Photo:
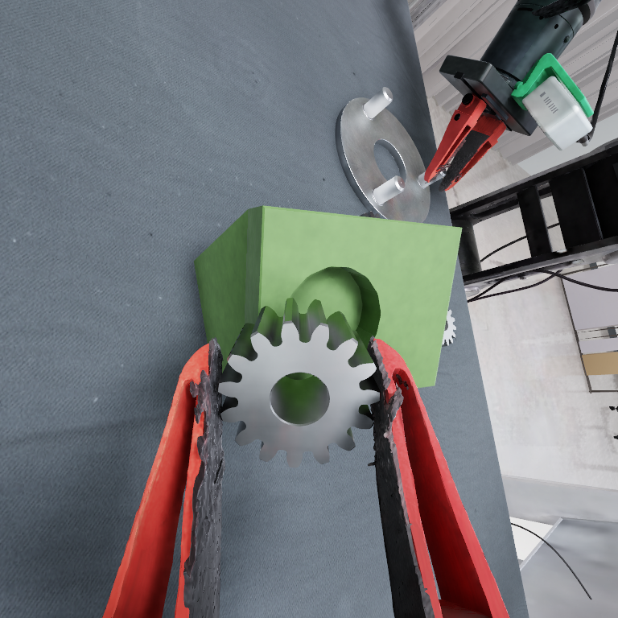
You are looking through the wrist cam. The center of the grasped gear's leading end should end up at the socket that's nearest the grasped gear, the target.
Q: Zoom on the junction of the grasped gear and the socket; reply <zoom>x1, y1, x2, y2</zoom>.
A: <zoom>140, 170, 490, 520</zoom>
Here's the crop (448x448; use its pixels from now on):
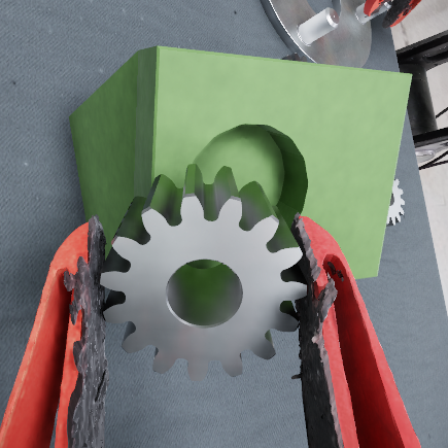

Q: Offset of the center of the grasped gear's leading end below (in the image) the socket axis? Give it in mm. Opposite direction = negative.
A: 6

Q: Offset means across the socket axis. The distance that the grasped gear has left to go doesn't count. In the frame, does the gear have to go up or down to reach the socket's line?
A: It has to go up in the frame.

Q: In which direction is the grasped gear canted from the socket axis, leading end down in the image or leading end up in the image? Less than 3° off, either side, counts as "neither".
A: neither

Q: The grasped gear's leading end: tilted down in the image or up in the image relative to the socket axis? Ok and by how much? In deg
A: 1° up

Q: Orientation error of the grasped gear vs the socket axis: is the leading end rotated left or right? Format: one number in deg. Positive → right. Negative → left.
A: 20
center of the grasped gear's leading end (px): (203, 242)
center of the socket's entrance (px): (249, 192)
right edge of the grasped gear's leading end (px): (284, 241)
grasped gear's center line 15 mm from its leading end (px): (203, 269)
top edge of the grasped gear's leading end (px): (202, 162)
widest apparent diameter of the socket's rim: 138 px
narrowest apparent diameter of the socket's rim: 119 px
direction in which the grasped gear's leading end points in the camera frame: [-0.04, -0.26, 0.96]
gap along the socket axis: 19 mm
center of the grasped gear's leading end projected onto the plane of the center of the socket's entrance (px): (181, 219)
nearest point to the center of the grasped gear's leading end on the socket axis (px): (279, 210)
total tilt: 20°
